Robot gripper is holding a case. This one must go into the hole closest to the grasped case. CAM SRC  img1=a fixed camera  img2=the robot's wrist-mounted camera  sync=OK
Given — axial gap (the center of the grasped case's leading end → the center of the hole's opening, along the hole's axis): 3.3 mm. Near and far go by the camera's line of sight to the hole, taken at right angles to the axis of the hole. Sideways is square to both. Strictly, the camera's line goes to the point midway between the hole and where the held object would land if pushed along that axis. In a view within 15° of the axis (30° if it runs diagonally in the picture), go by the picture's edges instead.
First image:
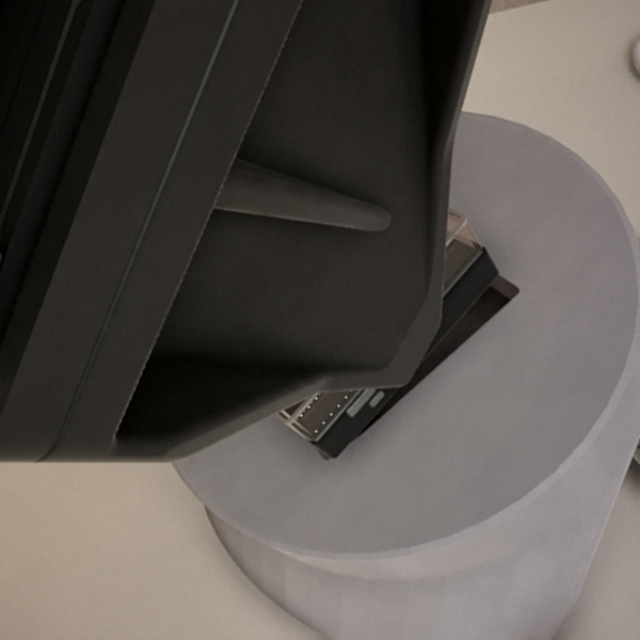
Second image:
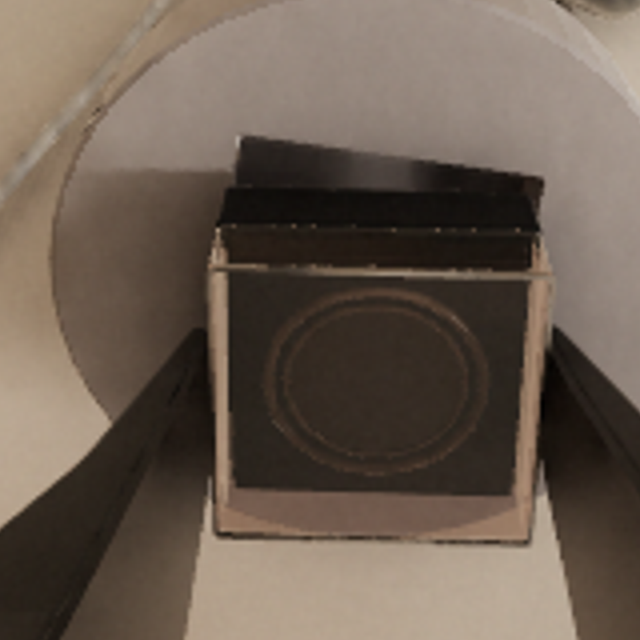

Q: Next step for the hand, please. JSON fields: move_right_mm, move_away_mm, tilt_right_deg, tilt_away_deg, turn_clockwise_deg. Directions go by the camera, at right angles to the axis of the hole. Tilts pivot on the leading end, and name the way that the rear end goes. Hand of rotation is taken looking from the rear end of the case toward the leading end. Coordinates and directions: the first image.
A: {"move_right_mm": 2.0, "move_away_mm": 1.0, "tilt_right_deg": 0, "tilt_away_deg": 0, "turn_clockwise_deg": 8}
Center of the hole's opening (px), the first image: [343, 308]
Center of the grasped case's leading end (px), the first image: [330, 311]
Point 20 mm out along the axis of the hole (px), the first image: [296, 257]
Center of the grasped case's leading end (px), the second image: [374, 315]
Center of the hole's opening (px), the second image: [369, 287]
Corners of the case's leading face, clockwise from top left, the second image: [224, 182], [531, 190], [512, 438], [229, 430]
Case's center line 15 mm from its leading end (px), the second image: [376, 396]
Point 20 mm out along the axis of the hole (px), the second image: [371, 391]
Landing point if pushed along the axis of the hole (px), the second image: [373, 300]
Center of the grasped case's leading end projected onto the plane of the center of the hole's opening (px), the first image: [338, 318]

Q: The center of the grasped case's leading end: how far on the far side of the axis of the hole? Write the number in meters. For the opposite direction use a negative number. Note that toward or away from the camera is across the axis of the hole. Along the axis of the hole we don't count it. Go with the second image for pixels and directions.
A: 0.0022

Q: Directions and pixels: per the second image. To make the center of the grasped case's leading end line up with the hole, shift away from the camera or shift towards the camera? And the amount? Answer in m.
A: Towards, 0.0022 m
